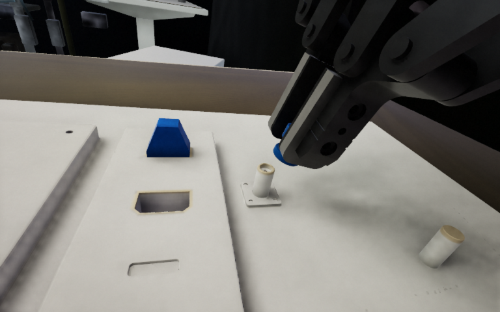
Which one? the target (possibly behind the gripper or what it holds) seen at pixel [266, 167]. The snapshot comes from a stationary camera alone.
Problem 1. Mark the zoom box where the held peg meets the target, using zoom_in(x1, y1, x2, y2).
zoom_in(240, 120, 340, 220)
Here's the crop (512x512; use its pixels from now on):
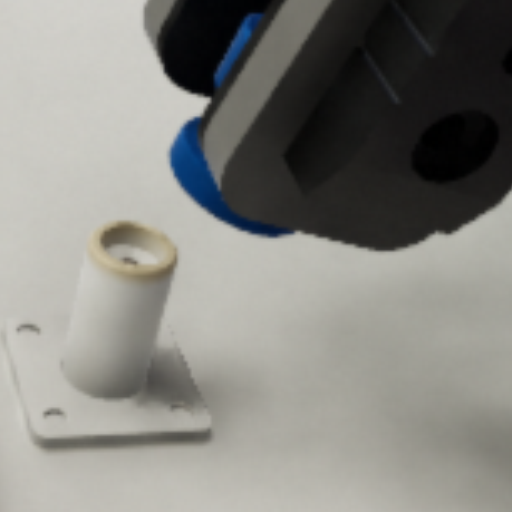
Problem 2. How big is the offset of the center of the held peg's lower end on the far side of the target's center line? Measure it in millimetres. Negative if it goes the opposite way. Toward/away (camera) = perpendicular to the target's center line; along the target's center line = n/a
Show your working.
Lower end at (233, 190), target at (133, 244)
Gap along the axis ≈ 4.4 mm
Pushed straight on, it lands at (222, 229)
Its miss has a component of 36.1 px farther from the camera
Scale that way ≈ 5.97 px/mm
Offset = 36.1 / 5.97 = 6.0 mm
Answer: 6.0
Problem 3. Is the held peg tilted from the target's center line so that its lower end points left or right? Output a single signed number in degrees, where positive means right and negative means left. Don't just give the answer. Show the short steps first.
Lower end at (233, 190)
10 mm back along its center line: (286, 103)
If it were straight, that would be at (259, 95)
The difference has a component of 28.9 px right
At about 11.57 px/mm, that's 28.9 / 11.57 = 2.5 mm
Its rear end leans asin(2.5 / 10) = 14° that way, so its lower end points left
Answer: -14
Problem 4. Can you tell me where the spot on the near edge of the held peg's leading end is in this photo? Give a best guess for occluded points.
(226, 228)
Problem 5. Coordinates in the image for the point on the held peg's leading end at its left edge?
(164, 155)
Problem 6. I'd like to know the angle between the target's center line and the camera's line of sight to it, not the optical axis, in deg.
56
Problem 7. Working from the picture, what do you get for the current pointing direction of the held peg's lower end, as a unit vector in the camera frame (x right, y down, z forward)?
[-0.39, 0.77, 0.51]
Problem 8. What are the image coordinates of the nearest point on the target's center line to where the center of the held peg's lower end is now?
(143, 203)
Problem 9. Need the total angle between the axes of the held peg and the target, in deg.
15
